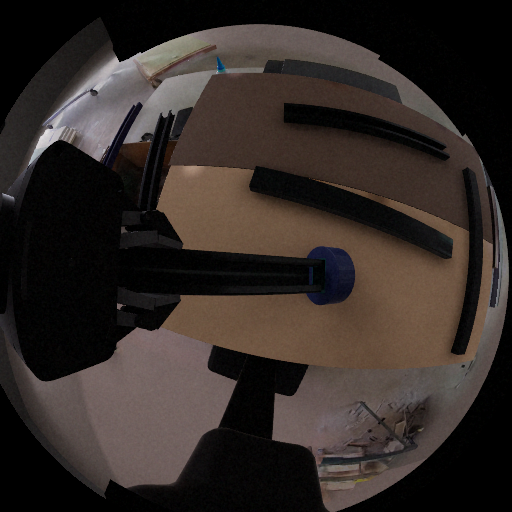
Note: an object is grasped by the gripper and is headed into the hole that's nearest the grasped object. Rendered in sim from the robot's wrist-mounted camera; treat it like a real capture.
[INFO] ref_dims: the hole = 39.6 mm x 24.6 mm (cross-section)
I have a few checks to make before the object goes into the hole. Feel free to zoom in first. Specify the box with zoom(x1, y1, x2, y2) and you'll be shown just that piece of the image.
zoom(180, 190, 340, 350)
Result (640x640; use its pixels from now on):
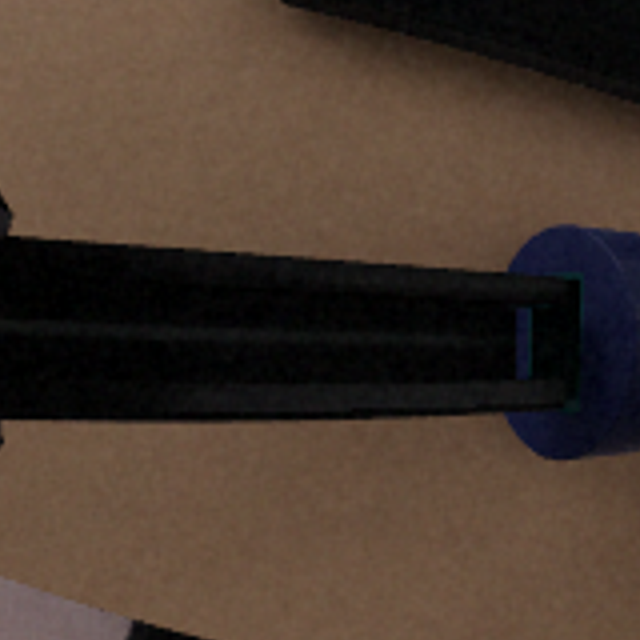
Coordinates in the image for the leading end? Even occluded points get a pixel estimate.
x=539, y=344
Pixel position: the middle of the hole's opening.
x=554, y=342
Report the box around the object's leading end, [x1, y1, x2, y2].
[513, 277, 566, 410]
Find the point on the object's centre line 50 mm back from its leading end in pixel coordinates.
x=398, y=342
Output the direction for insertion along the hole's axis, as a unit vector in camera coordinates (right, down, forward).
[0.94, 0.06, 0.35]
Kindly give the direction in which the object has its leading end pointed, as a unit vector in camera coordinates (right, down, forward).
[0.91, 0.06, 0.42]
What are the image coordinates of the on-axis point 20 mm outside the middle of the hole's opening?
x=503, y=342
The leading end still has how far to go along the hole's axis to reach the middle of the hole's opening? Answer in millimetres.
11.9 mm
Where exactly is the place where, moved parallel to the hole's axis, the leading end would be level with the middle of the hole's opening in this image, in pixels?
x=569, y=344
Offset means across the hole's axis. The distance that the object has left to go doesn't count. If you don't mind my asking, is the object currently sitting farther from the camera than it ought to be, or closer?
closer
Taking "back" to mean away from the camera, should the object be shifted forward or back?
back
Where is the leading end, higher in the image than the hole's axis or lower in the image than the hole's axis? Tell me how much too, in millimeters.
lower, 0.5 mm
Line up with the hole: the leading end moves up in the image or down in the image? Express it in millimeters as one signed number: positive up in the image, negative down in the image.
0.5
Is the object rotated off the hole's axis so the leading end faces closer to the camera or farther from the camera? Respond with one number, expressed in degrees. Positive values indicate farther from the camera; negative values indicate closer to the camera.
4
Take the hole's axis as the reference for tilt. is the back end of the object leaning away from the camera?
no
